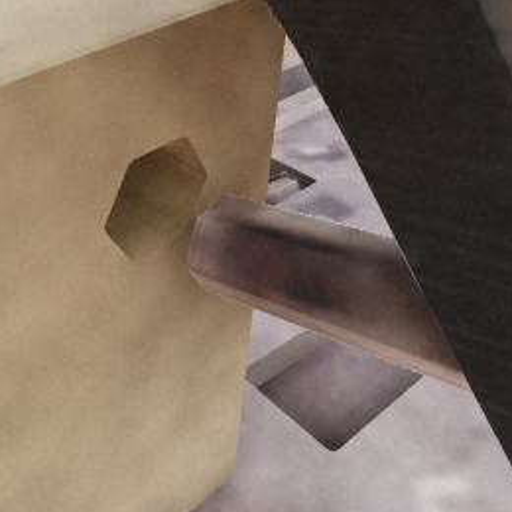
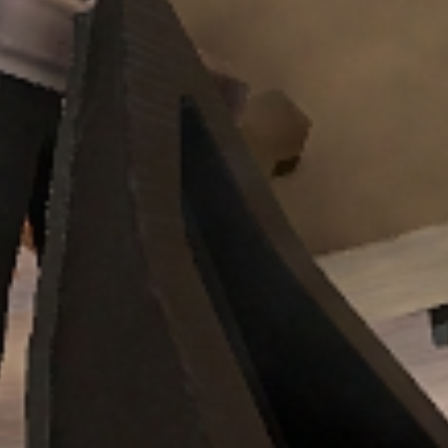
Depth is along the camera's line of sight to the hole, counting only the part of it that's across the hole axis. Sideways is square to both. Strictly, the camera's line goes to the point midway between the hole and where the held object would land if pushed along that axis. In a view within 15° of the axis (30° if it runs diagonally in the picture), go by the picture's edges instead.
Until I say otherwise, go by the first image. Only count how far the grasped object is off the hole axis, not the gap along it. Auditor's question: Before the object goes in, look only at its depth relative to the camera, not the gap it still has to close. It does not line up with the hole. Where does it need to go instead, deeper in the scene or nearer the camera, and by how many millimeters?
Nearer the camera, 7.3 mm
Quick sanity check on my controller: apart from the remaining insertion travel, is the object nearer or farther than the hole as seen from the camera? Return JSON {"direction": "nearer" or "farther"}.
{"direction": "farther"}
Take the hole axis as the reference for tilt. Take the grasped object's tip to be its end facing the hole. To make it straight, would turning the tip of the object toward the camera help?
No
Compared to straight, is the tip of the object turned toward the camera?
Yes
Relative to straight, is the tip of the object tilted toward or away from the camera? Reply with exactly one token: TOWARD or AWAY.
TOWARD
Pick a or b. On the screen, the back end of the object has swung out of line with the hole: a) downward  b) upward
b
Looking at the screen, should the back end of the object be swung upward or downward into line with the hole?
downward
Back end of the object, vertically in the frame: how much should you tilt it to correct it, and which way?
15°, down
